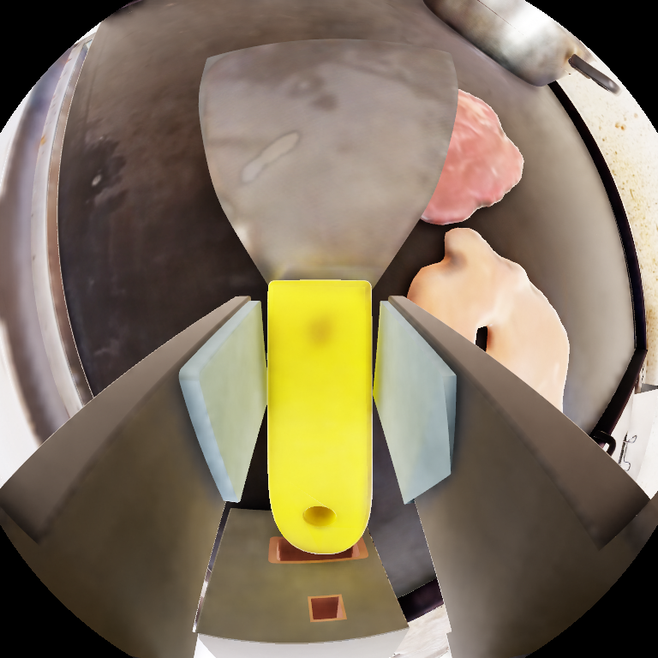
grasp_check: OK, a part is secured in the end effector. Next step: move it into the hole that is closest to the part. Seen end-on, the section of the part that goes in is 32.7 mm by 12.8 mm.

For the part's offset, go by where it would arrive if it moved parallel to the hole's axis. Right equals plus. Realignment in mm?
-1.7 mm

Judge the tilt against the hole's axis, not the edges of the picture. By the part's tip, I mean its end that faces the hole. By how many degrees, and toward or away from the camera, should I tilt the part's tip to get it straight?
6.8 degrees, toward the camera.

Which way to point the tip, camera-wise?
Toward the camera.

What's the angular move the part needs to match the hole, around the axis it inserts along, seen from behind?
10.4 degrees counterclockwise

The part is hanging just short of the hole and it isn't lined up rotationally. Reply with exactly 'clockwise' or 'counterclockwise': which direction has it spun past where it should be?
clockwise

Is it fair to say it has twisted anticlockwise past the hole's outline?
No
